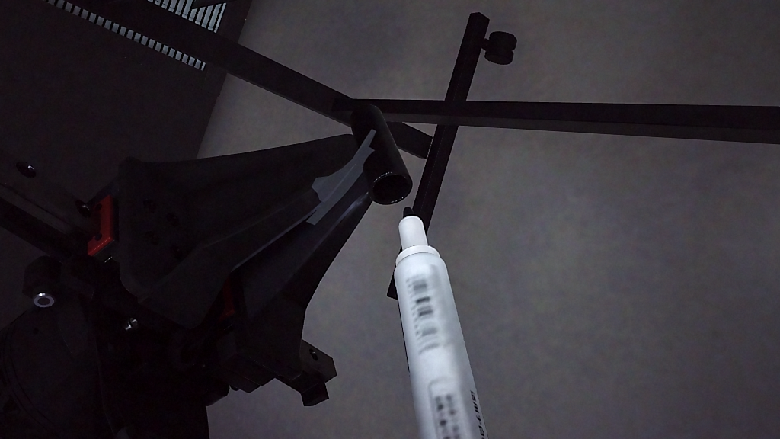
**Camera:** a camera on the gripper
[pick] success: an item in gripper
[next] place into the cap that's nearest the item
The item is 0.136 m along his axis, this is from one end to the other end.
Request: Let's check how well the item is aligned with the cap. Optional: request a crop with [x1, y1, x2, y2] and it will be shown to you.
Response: [320, 150, 480, 310]
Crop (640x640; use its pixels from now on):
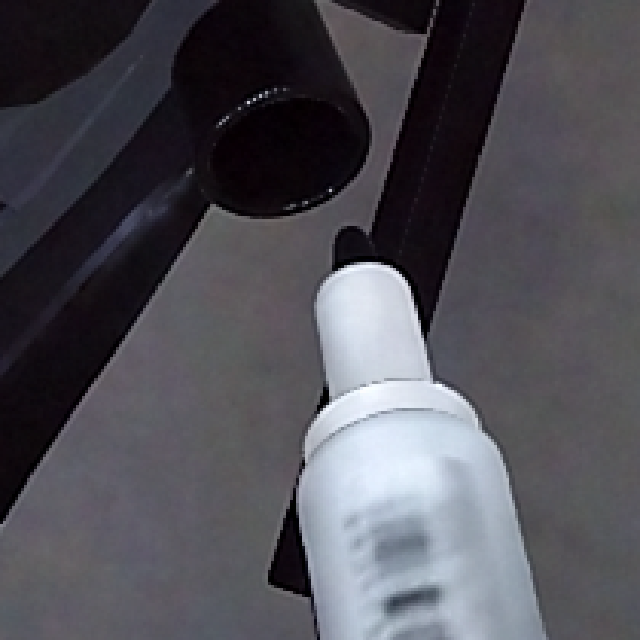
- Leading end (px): (349, 230)
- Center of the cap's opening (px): (284, 156)
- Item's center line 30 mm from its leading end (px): (406, 516)
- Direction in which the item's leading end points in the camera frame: [-0.12, -0.68, 0.73]
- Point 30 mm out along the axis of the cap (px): (389, 442)
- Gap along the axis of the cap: 7 mm
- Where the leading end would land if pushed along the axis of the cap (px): (325, 167)
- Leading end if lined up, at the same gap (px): (307, 219)

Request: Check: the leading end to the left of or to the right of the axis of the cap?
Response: Right

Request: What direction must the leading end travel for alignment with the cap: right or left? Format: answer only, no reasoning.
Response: Left

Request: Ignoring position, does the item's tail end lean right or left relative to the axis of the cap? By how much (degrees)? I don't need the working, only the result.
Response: Left, 6.4 degrees

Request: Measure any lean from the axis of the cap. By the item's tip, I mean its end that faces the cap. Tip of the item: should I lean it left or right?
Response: Left.

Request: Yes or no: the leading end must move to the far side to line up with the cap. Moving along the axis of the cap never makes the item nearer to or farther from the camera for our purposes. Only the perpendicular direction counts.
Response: No

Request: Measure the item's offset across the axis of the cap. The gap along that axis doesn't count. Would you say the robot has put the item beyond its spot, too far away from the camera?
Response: Yes

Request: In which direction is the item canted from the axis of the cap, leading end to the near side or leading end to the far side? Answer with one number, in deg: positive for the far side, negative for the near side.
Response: 6.1
